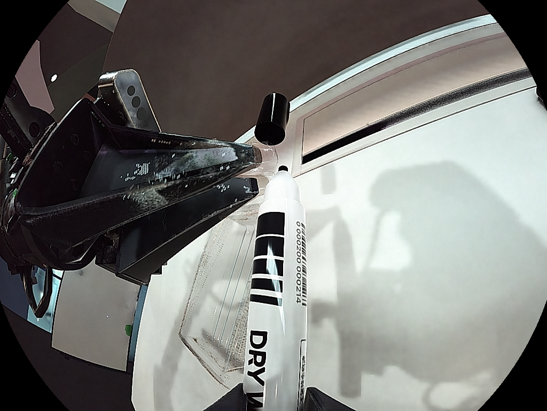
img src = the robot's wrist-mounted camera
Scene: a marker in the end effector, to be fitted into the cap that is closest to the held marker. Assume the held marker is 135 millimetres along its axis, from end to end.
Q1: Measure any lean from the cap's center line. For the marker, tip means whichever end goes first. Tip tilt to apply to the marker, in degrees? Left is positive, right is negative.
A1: -3°

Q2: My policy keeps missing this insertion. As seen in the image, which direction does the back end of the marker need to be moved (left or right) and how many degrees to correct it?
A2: Left, 3 degrees
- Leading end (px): (283, 165)
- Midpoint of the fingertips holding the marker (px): (272, 405)
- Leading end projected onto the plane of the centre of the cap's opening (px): (286, 135)

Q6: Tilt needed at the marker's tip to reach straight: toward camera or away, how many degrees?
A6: Toward, 5°
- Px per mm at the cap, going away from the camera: 1.6
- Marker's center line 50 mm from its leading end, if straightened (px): (269, 293)
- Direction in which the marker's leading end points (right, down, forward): [0.05, -0.80, 0.60]
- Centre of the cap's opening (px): (269, 134)
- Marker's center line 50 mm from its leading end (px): (278, 291)
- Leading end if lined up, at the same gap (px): (263, 163)
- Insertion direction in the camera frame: [0.11, -0.85, 0.52]
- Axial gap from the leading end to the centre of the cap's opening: 20 mm
